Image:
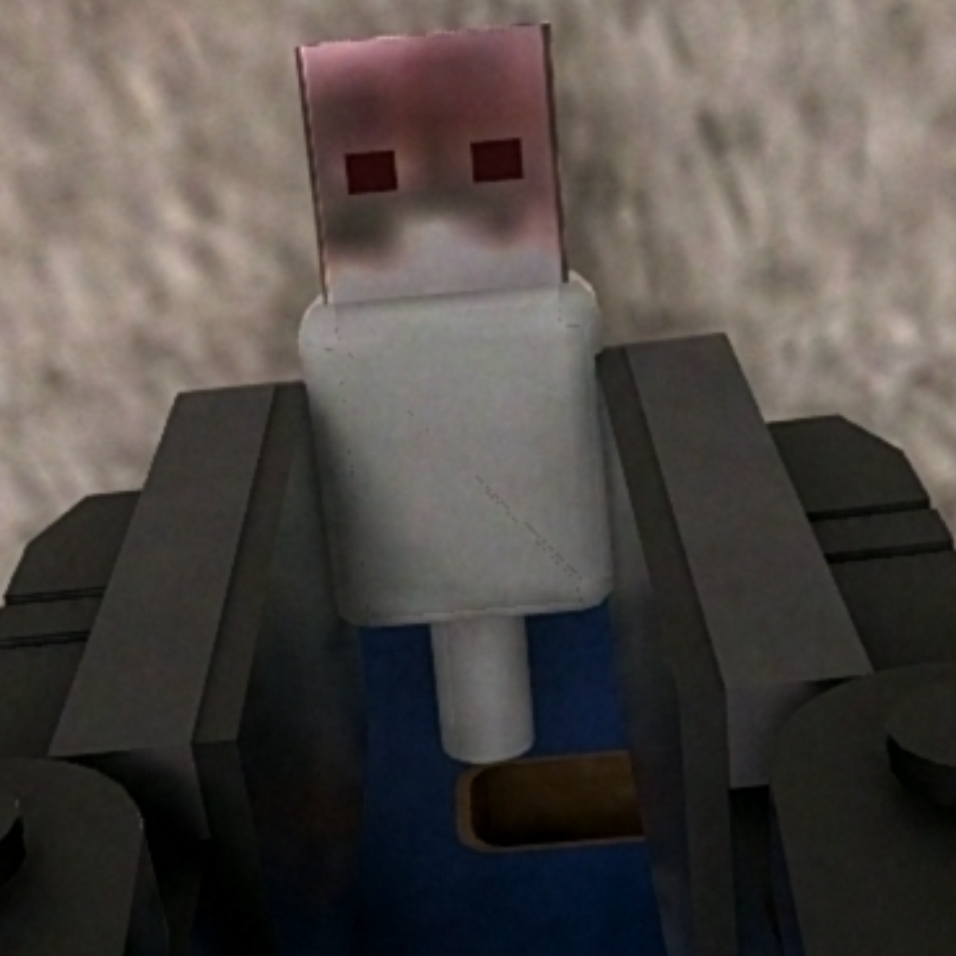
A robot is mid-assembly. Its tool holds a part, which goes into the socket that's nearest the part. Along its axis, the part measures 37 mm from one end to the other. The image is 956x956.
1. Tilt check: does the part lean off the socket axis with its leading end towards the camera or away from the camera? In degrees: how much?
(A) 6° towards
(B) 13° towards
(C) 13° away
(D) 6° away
B
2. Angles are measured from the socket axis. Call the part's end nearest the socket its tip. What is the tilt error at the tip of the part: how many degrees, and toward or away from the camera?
13° toward the camera
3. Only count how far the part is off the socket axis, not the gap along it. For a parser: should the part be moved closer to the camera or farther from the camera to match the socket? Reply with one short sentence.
It should be moved farther from the camera.
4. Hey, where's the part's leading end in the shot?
[488, 747]
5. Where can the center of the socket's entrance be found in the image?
[609, 795]
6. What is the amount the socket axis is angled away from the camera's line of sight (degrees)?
53°
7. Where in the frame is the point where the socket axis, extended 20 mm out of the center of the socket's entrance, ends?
[589, 479]
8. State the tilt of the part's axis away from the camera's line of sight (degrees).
68°
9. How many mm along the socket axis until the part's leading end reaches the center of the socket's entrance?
5 mm
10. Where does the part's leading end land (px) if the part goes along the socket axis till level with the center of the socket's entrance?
[497, 827]
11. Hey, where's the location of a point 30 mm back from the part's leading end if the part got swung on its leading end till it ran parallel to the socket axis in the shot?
[433, 211]
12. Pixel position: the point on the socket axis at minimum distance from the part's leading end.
[604, 716]
